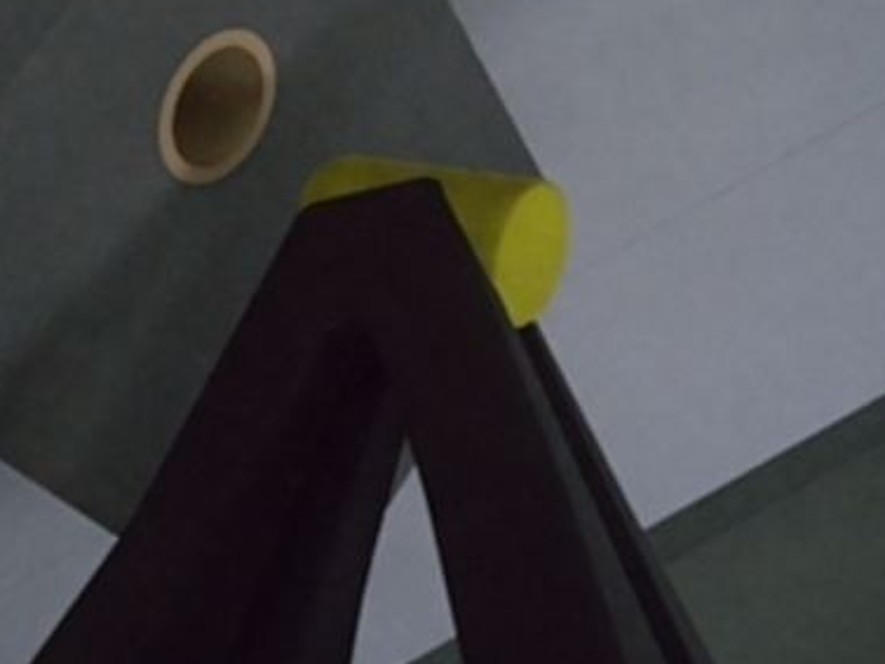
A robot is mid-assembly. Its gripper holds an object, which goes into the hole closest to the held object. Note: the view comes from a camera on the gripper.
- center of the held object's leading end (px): (311, 200)
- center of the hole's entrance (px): (219, 107)
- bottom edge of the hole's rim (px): (191, 166)
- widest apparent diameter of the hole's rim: 130 px
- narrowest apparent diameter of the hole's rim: 82 px
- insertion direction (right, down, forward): [-0.74, -0.33, 0.59]
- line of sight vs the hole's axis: 50 deg
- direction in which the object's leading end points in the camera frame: [-0.79, -0.16, 0.58]
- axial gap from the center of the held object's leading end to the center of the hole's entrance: 15.1 mm
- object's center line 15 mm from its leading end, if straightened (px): (433, 259)
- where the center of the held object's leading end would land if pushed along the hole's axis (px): (202, 148)
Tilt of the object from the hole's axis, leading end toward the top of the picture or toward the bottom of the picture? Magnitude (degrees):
10 deg down
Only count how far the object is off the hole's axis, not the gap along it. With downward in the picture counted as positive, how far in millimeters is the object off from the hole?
+4.5 mm
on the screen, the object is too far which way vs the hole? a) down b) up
a
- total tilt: 10 deg
